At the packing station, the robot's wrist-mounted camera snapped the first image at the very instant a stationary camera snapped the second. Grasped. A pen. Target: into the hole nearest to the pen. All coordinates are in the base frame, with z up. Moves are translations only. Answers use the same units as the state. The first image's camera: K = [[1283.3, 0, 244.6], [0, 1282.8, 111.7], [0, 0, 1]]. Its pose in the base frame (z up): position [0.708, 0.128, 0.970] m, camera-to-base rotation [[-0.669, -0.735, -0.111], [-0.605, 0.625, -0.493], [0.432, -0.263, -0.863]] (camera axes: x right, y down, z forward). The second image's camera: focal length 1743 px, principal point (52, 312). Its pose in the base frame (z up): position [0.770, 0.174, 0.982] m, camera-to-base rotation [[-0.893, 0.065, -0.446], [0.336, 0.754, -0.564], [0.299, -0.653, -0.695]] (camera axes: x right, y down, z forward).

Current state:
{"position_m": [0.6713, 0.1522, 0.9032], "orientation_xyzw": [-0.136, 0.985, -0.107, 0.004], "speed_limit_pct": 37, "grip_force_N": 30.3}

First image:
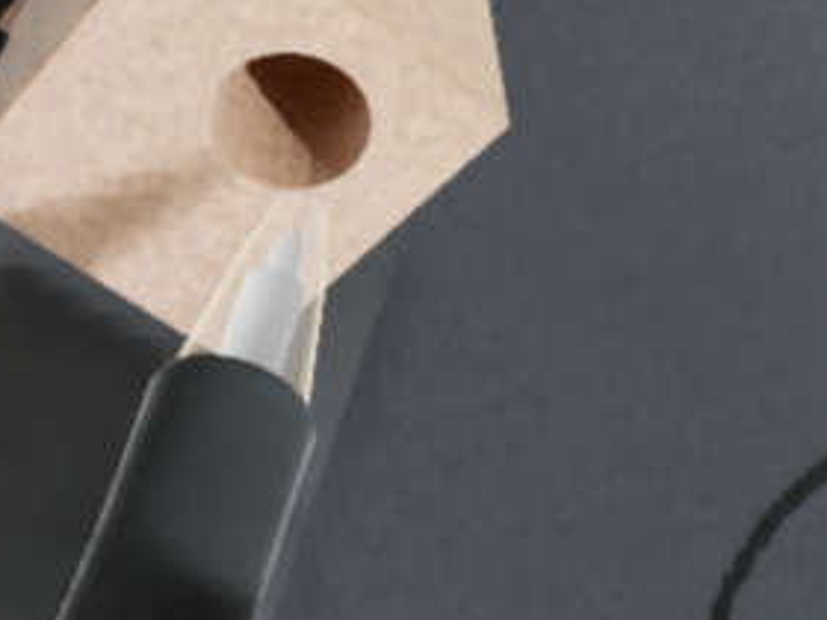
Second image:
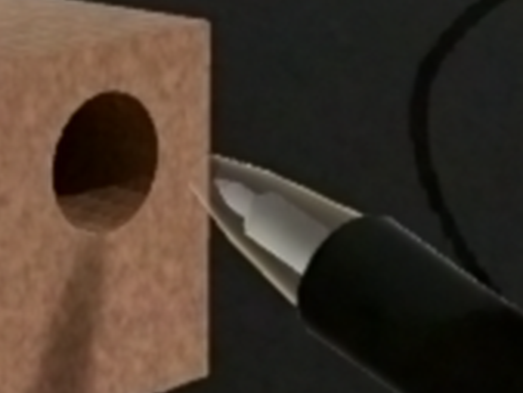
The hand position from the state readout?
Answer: [0.6713, 0.1522, 0.9032]
